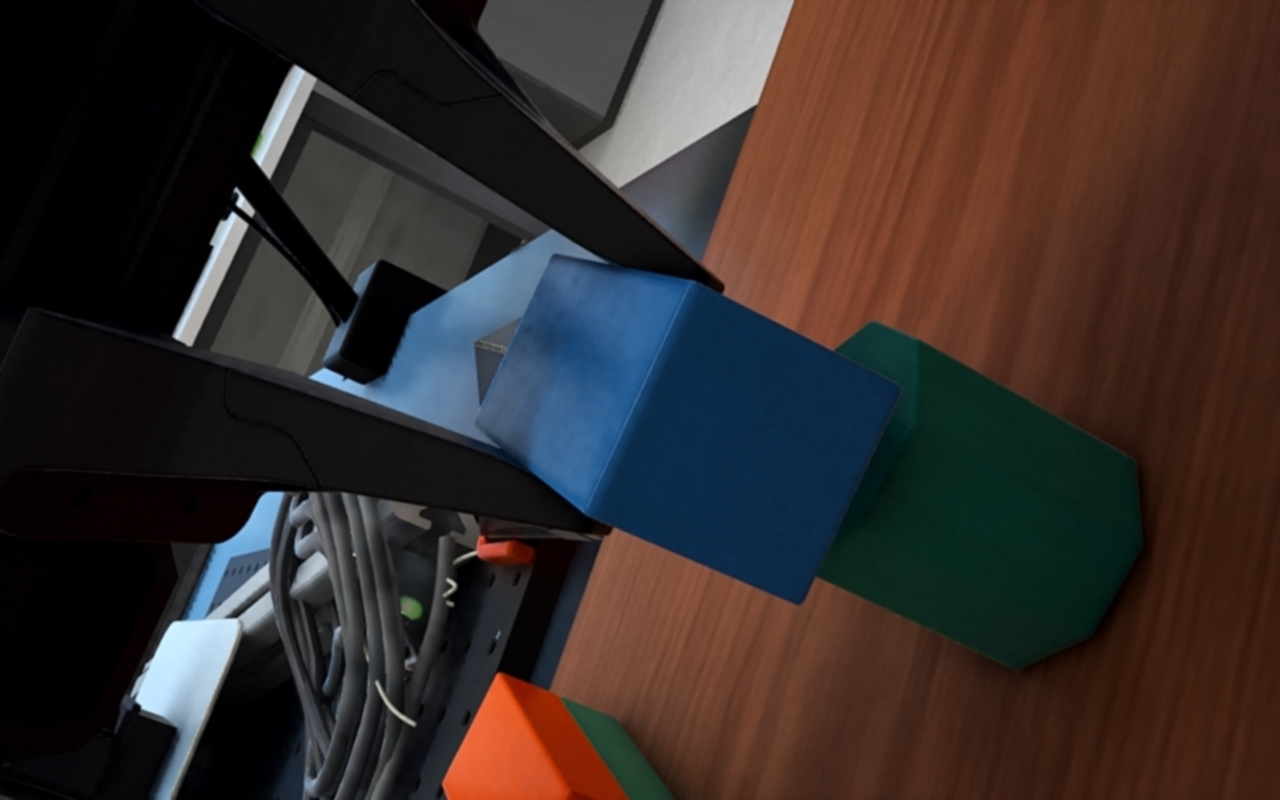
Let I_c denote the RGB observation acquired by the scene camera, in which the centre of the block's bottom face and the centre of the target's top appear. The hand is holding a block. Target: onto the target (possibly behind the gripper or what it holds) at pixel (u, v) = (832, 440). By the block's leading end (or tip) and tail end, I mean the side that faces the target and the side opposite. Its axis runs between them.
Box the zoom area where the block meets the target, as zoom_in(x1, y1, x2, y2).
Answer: zoom_in(530, 180, 1070, 720)
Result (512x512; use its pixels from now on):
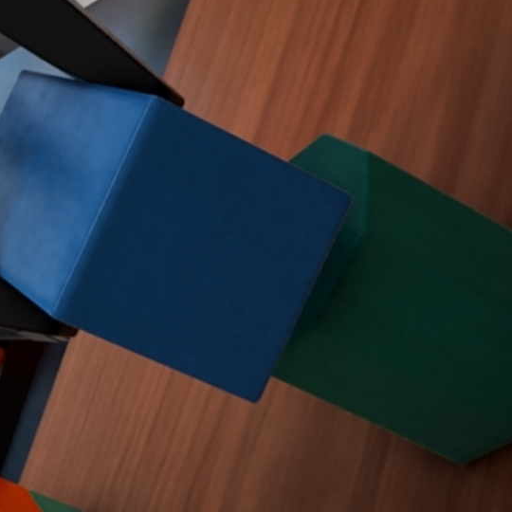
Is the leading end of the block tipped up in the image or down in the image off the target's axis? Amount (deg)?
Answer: up, 1°
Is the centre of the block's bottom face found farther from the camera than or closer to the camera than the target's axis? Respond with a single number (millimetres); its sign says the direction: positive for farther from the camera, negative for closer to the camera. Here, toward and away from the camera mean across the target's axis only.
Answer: -3.9
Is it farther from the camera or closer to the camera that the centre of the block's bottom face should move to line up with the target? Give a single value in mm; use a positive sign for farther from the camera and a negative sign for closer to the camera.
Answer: 3.9
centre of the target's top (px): (286, 246)
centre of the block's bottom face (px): (213, 257)
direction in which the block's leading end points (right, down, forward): [0.85, 0.40, 0.35]
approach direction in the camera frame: [0.84, 0.42, 0.35]
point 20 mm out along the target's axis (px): (173, 189)
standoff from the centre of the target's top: 11.5 mm
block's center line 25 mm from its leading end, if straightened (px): (62, 182)
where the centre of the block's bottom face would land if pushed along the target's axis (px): (278, 290)
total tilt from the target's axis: 1°
